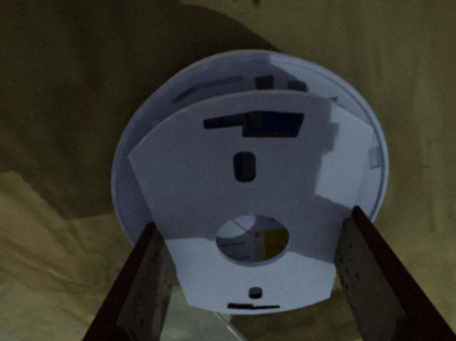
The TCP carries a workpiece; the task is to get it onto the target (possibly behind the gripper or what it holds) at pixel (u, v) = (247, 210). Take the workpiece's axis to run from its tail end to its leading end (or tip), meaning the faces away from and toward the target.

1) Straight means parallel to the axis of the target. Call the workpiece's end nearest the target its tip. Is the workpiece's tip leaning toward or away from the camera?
It's leaning toward the camera.
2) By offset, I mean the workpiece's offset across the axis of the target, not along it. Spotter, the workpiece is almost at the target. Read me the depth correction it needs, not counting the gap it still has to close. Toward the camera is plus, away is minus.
+4.1 mm
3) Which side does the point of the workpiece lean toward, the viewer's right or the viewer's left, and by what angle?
The viewer's right, 4°
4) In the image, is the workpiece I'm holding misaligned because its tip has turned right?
Yes
